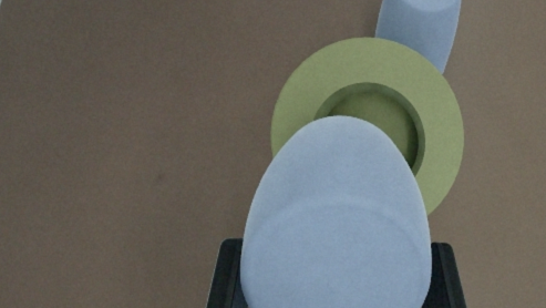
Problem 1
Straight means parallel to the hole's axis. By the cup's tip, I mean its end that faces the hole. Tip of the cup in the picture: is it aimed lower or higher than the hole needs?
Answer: higher

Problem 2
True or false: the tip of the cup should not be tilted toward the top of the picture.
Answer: True

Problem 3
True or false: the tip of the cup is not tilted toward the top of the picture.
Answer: False

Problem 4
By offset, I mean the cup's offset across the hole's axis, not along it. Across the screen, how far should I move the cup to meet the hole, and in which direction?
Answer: 14.3 mm to the right

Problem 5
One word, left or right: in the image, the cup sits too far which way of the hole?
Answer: left

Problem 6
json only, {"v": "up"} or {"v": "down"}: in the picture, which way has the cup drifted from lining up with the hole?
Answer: {"v": "down"}

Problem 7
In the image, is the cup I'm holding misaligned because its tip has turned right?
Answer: No
